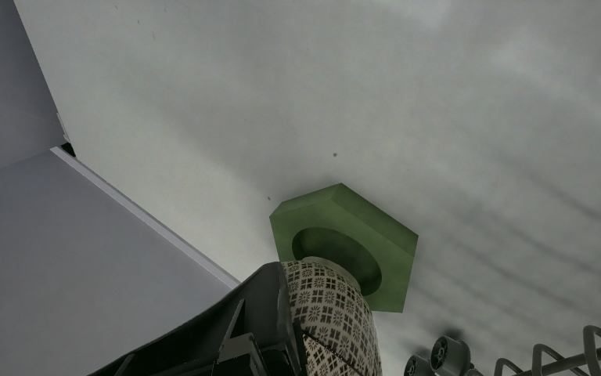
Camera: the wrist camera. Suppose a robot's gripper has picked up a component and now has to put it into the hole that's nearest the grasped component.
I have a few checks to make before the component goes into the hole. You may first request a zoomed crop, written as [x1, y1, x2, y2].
[250, 186, 440, 376]
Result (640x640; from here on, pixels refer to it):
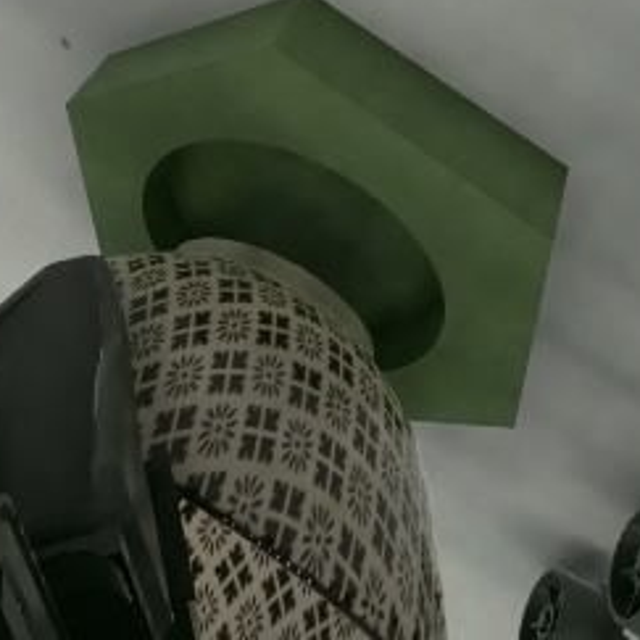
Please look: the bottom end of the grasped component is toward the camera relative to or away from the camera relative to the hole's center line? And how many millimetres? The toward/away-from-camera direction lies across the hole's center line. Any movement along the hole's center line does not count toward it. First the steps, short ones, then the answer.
Leading end at (268, 308), hole at (281, 263)
Gap along the axis ≈ 6.2 mm
Pushed straight in, it lands at (278, 288)
Its miss has a component of 24.1 px away from the camera
Scale that way ≈ 2.33 px/mm
Offset = 24.1 / 2.33 = 10.3 mm
Final answer: away, 10.3 mm
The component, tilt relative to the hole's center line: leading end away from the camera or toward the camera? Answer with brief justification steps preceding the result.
If it were straight, the component would be seen about 58° from end-on
It's seen about 64° from end-on
Its tail end leans 64 - 58 = 6° away from the camera, so its leading end points toward the camera
Final answer: toward
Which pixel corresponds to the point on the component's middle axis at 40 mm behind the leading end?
(195, 463)
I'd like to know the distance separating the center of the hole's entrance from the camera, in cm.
22.0 cm
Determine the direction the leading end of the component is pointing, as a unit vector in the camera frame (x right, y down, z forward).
[0.47, -0.62, 0.63]
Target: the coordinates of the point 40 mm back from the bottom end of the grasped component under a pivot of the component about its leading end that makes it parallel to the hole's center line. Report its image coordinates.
(196, 455)
